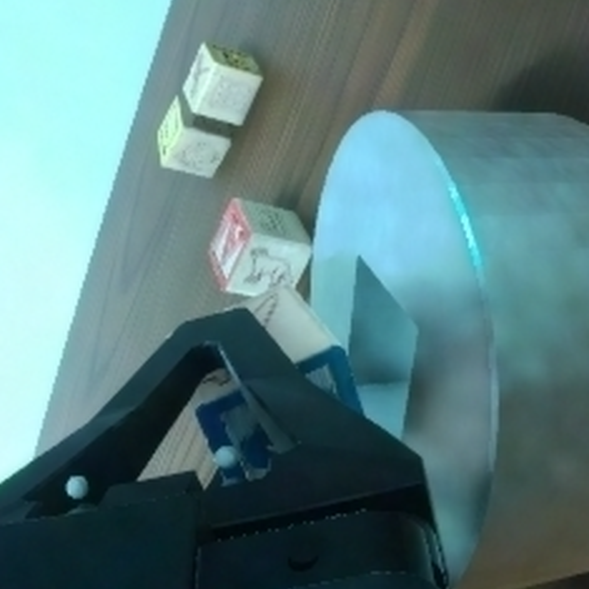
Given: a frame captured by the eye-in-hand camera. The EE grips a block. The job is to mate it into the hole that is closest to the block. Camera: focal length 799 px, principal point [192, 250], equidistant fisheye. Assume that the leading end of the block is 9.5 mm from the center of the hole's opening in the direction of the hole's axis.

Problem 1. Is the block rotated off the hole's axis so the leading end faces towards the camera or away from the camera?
towards
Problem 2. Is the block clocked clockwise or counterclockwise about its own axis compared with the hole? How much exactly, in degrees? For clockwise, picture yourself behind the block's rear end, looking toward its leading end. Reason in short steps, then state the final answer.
Across its leading end, its midline runs from [315, 309] to [350, 420]
Matched to the hole, that would run from [316, 309] to [349, 419]
So it's rolled about 2° counterclockwise
Answer: counterclockwise, 2 degrees
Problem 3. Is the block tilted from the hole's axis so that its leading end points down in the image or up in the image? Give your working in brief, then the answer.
Leading end at [334, 367]
20 mm back along its center line: [245, 407]
If it were straight, that would be at [239, 375]
The difference has a component of 32.9 px down in the image
At about 4.91 px/mm, that's 32.9 / 4.91 = 6.7 mm
Its rear end leans asin(6.7 / 20) = 20° that way, so its leading end points up in the image
Answer: up
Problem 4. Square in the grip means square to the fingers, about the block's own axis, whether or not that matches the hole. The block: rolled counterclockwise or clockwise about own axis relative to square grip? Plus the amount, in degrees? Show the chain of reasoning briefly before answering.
Across its leading end, its midline runs from [315, 309] to [350, 420]
Square in the fingers, that would run from [316, 309] to [349, 419]
So it's rolled about 2° counterclockwise
Answer: counterclockwise, 2 degrees
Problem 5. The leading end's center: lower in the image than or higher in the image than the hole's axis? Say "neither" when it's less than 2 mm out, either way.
neither
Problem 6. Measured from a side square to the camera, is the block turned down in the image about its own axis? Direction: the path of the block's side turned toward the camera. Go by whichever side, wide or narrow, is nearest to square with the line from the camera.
yes
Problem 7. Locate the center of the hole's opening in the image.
[376, 362]
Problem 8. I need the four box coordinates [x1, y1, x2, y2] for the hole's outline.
[343, 252, 418, 479]
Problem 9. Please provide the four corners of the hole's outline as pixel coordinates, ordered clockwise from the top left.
[357, 252], [418, 328], [393, 479], [343, 388]
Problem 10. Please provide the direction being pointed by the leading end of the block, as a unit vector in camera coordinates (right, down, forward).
[0.92, -0.39, 0.07]
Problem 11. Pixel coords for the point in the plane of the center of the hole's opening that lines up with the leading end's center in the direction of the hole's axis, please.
[376, 363]
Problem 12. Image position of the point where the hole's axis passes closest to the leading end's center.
[333, 366]
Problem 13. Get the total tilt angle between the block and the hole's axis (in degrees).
21 degrees
